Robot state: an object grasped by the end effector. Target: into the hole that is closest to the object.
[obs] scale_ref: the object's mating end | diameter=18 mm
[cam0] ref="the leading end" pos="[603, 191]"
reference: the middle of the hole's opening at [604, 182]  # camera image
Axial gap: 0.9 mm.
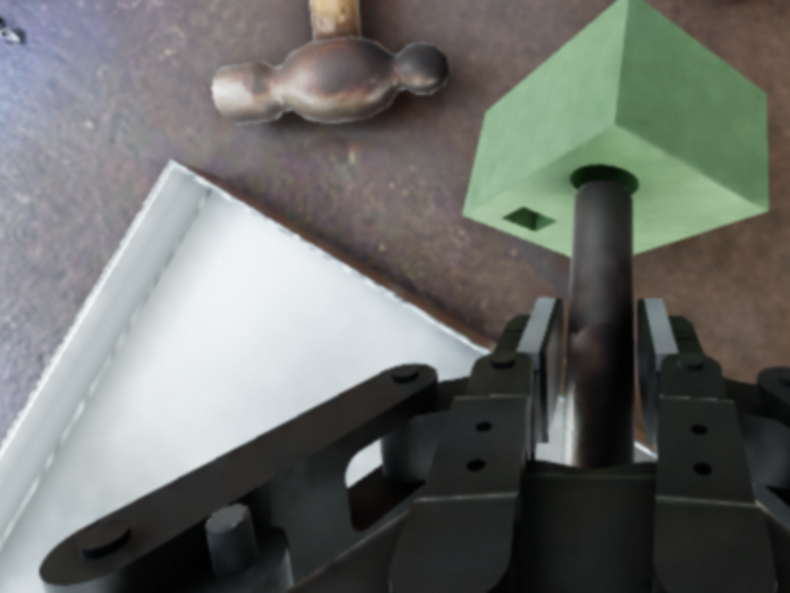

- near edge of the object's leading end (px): [605, 178]
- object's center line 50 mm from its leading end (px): [600, 356]
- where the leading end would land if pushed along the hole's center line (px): [604, 189]
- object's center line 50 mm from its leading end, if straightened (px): [584, 354]
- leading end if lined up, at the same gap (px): [604, 185]

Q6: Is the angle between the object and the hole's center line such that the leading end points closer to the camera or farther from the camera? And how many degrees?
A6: closer, 1 degree

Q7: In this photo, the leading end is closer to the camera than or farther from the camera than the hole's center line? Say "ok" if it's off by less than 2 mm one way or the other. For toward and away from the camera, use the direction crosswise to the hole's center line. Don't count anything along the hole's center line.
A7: farther

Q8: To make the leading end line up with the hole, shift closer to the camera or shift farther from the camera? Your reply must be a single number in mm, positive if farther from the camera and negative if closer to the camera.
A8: -4

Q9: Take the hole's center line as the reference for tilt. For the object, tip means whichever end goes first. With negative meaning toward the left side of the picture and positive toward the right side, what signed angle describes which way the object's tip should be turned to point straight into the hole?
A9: +5°

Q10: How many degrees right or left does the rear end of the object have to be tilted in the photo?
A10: 5° left.
